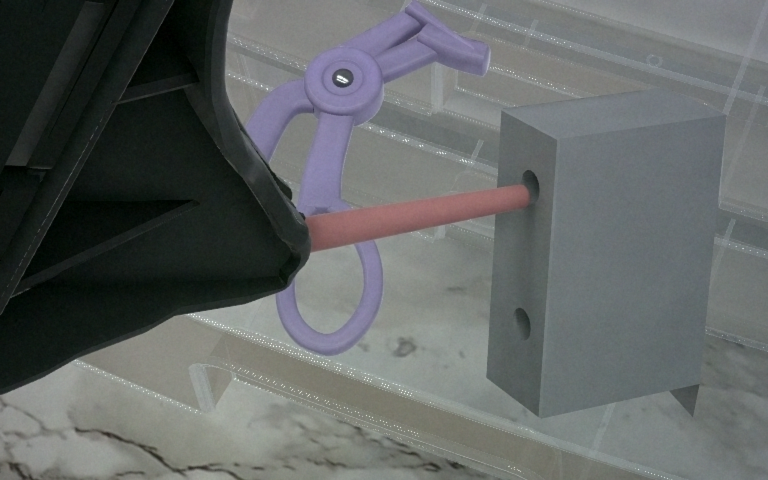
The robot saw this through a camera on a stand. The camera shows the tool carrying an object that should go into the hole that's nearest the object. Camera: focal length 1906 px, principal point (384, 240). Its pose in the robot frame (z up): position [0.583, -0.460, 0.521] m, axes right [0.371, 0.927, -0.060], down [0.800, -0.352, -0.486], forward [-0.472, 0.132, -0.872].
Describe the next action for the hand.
Swing the object's back end 3 deg farther from the camera, pivoting on its leading end. Shift the object 1.5 mm up in the image. Then push it straight in.
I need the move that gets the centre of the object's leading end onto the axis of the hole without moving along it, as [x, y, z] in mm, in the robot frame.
[-1.2, 0.4, 1.0]
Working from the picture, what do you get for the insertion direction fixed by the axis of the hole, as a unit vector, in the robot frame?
[0.00, 0.93, -0.38]
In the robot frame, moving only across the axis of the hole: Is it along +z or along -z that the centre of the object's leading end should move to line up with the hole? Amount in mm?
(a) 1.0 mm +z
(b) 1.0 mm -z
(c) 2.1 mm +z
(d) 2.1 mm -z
a
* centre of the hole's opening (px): (530, 186)
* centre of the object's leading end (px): (525, 195)
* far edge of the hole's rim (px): (521, 188)
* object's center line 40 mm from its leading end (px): (349, 226)
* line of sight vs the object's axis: 56 deg
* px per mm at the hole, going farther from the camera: 2.7
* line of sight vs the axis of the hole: 59 deg
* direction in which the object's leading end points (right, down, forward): [0.85, -0.16, 0.50]
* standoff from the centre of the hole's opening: 1.3 mm
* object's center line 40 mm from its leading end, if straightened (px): (343, 224)
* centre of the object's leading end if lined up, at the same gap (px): (524, 187)
